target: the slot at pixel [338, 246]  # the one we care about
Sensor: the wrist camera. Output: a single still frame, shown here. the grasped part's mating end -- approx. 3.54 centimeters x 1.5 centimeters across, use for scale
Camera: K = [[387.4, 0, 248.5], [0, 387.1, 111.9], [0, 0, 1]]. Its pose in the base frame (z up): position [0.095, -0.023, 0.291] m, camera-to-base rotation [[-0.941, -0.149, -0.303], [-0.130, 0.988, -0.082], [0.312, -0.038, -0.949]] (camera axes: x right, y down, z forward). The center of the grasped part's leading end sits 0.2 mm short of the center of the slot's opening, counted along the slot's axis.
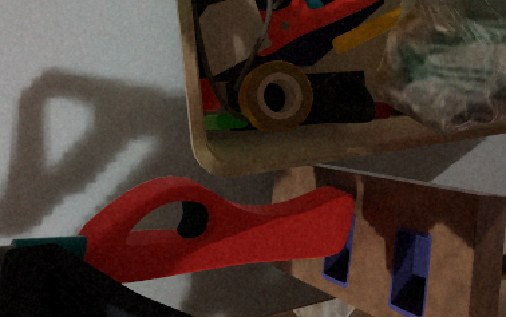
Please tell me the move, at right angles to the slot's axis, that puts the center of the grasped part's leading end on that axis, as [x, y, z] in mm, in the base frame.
[0.3, 15.4, -0.8]
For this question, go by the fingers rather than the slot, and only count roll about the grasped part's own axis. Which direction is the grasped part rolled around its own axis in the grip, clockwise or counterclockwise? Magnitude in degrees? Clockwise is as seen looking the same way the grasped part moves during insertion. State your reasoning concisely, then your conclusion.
Across its leading end, its midline runs from [338, 236] to [346, 201]
Square in the fingers, that would run from [334, 233] to [350, 204]
So it's rolled about 18° counterclockwise
Final answer: counterclockwise, 18 deg
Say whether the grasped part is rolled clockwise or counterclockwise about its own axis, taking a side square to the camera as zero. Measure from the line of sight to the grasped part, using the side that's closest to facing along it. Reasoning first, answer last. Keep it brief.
Across its leading end, its midline runs from [338, 236] to [346, 201]
Square to the camera, that would run from [344, 238] to [340, 200]
So it's rolled about 24° clockwise
Final answer: clockwise
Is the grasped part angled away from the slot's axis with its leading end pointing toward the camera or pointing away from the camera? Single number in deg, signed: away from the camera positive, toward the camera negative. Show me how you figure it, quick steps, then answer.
If it were straight, the grasped part would be seen about 36° from end-on
It's seen about 36° from end-on
Its rear end leans 36 - 36 = 0°
Final answer: 0
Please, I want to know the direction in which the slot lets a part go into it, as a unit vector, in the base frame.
[-0.93, 0.00, -0.37]
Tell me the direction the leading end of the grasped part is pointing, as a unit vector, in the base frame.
[-0.93, -0.01, -0.37]
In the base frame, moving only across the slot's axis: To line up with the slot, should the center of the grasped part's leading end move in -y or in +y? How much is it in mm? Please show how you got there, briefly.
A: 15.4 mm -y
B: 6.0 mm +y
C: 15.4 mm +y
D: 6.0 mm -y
Move down in the image ≈ 14.5 mm, along [-0.11, 0.95, 0.28]
Move away from the camera ≈ 5.4 mm, along [0.35, 0.30, -0.89]
y: 14.5 × 0.95 + 5.4 × 0.3 = 15.4 mm
Final answer: C
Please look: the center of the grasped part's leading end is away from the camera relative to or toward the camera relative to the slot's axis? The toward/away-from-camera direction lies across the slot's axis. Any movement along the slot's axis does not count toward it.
toward
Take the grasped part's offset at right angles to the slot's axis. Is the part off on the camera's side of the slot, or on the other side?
the camera's side
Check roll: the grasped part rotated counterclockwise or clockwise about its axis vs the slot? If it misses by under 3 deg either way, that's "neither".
clockwise
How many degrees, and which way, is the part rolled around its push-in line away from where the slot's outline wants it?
7° clockwise.
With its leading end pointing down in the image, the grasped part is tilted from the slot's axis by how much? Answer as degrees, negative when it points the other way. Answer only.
-1
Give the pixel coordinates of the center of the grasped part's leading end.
[342, 219]
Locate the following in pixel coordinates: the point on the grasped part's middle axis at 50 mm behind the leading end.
[280, 222]
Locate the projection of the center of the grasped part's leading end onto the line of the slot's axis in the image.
[338, 246]
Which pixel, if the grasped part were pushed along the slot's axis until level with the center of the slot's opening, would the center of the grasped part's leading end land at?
[342, 219]
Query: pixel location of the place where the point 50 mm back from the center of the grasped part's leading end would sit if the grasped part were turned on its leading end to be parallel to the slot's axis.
[280, 221]
